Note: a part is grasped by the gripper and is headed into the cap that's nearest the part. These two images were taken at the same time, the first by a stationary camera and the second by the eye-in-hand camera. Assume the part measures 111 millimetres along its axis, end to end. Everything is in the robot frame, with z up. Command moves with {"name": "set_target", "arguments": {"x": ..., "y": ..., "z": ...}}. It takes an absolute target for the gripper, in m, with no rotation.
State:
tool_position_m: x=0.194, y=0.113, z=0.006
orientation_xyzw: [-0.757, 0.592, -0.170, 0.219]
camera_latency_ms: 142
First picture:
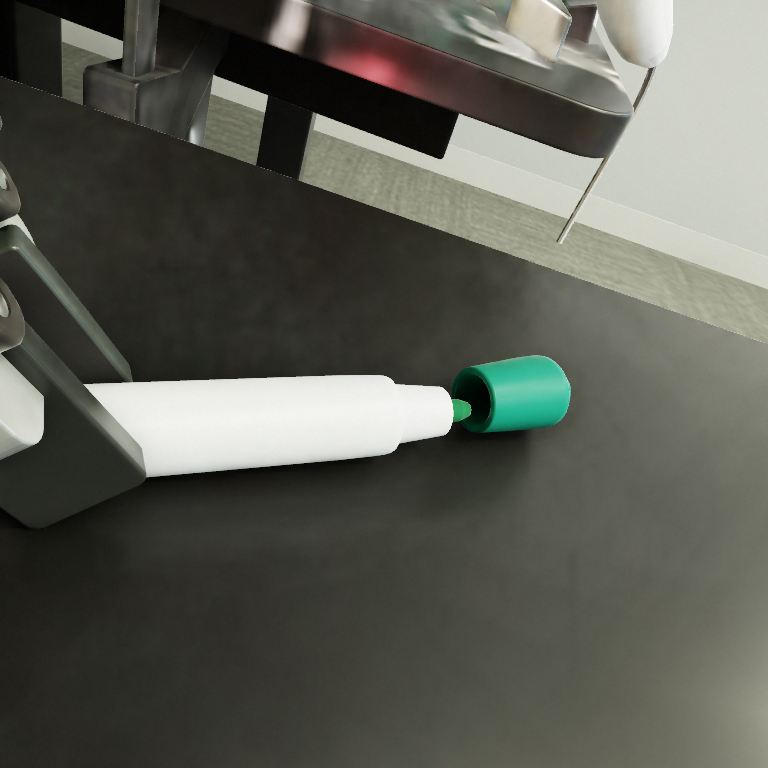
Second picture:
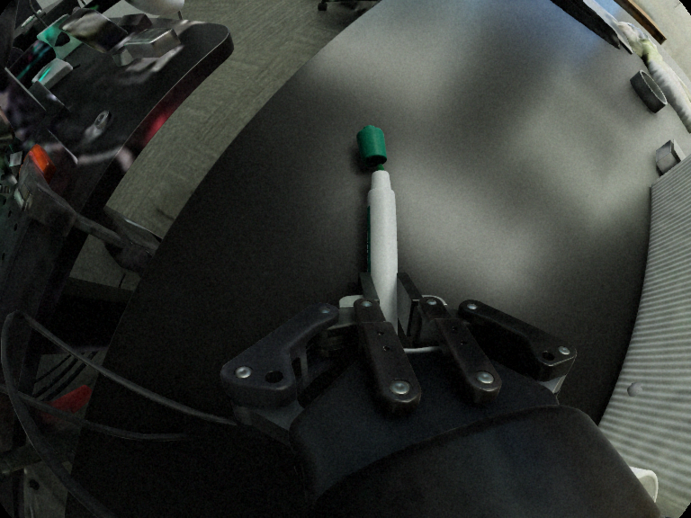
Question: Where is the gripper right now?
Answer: x=0.194, y=0.113, z=0.006
